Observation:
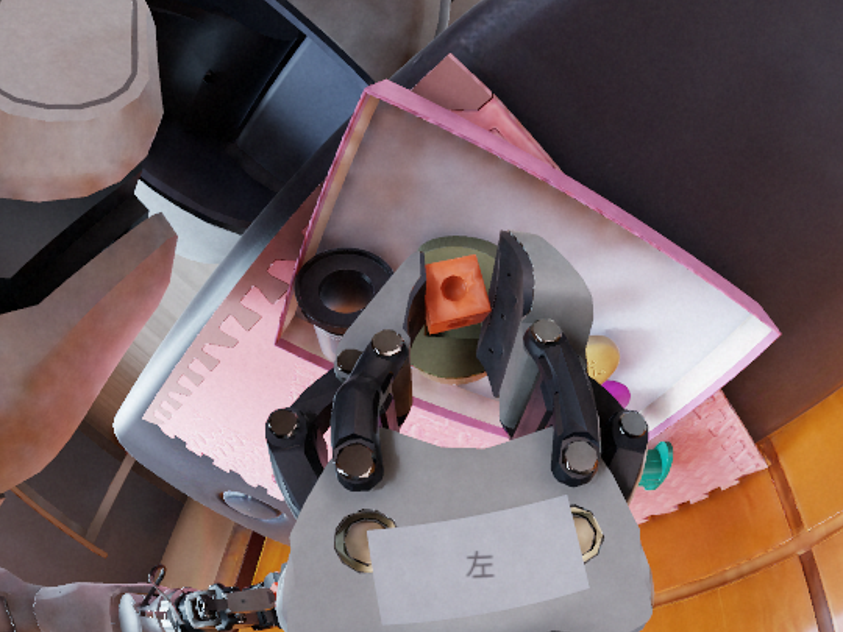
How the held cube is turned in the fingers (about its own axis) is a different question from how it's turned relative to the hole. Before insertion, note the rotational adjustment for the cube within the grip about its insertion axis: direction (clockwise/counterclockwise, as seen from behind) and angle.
Clockwise, 15°

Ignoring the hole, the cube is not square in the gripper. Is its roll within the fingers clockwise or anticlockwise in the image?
Anticlockwise

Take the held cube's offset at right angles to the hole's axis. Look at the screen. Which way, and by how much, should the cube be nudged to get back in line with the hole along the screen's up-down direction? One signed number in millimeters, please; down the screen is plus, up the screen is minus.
-2 mm

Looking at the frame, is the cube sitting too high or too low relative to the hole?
Too low

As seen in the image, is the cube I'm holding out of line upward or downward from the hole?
downward

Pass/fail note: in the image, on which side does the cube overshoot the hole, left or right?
Left

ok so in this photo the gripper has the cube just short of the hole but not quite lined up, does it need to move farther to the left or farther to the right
farther to the right

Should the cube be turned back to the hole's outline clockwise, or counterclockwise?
clockwise

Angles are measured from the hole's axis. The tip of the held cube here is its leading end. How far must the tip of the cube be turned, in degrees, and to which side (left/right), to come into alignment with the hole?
6 degrees, right

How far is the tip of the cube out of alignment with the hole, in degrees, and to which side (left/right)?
6 degrees, left

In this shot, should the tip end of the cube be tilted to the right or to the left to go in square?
It should be tilted to the right.
